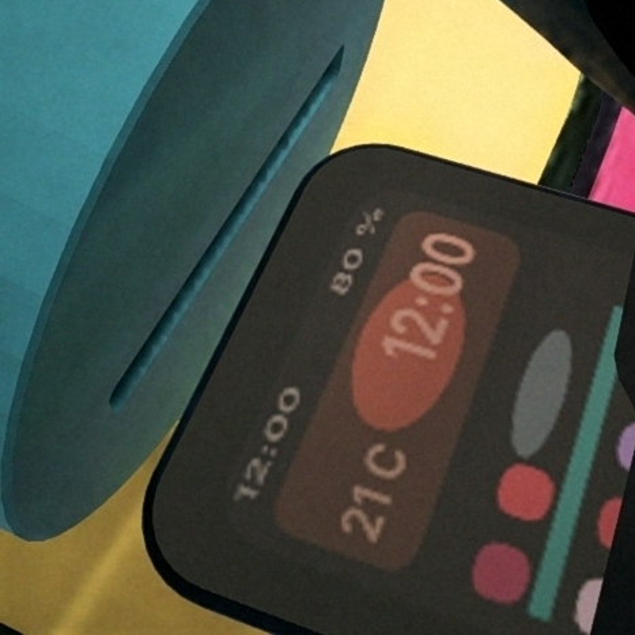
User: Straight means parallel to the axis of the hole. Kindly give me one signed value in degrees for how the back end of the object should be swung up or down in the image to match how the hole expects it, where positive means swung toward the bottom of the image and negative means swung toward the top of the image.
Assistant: +9°
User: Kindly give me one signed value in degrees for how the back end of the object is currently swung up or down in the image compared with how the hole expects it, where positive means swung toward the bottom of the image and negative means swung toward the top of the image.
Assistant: -9°
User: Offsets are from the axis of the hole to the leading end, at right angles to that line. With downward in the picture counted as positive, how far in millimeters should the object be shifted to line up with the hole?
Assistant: -18.8 mm
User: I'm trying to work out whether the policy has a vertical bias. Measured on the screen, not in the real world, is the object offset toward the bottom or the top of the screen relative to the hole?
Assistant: Bottom
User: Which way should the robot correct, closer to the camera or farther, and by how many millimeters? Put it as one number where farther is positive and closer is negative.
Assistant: +18.1 mm
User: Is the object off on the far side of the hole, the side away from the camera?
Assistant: No
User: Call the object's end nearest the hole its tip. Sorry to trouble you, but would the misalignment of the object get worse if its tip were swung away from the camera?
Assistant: Yes
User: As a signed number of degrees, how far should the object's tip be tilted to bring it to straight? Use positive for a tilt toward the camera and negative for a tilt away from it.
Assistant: +11°
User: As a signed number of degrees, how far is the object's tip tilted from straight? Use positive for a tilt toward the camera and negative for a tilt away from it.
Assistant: -11°
